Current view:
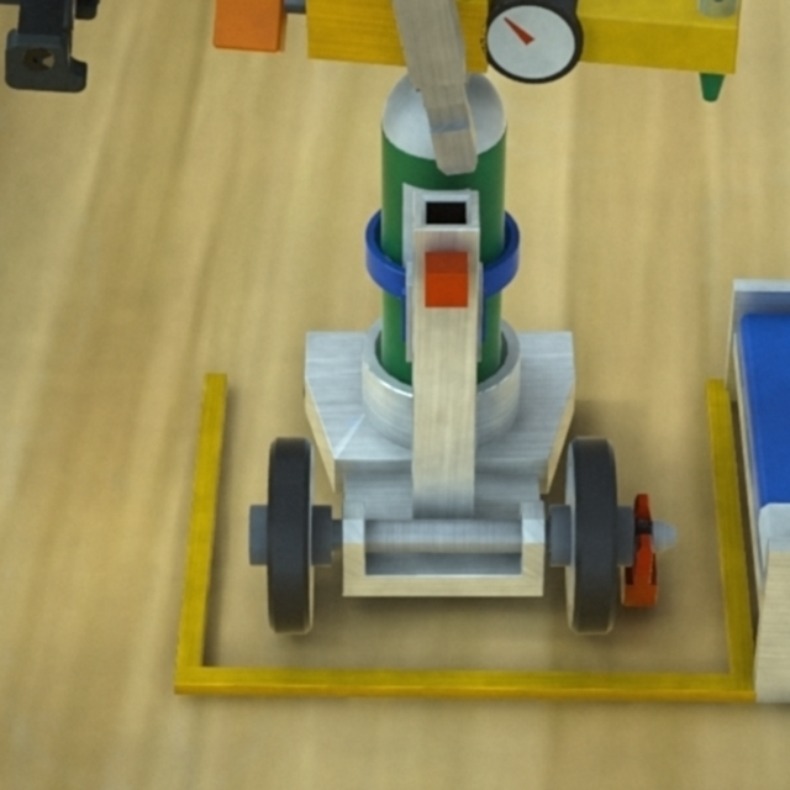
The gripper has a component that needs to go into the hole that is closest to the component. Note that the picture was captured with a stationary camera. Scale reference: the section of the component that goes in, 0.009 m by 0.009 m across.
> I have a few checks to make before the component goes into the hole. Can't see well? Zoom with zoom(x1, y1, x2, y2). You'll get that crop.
zoom(330, 50, 580, 300)
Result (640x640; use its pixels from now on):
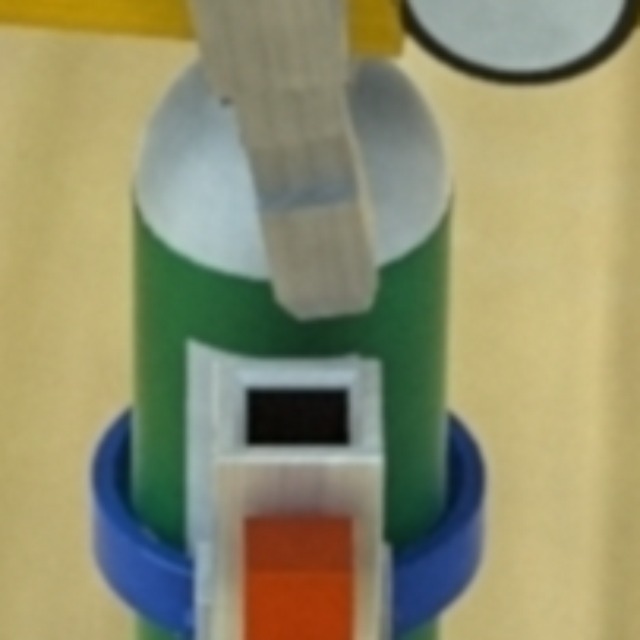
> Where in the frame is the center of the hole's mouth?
(297, 408)
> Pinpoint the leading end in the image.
(332, 292)
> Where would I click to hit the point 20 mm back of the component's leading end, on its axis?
(297, 130)
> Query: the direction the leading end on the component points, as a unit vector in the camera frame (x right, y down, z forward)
[0.17, 0.64, 0.75]
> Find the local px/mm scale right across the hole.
11.2
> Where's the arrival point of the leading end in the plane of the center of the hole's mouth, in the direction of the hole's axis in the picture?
(330, 394)
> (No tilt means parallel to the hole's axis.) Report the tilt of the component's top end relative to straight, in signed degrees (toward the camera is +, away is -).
+9°
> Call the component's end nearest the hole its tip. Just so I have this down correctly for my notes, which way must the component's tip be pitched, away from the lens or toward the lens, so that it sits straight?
Toward
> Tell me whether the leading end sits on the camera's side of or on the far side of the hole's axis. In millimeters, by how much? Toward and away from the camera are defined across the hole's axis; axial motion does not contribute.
far side, 2.1 mm
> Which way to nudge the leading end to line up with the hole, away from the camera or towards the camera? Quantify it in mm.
towards, 2.1 mm
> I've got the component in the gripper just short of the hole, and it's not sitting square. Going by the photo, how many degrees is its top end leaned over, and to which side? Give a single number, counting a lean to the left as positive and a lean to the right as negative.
9°
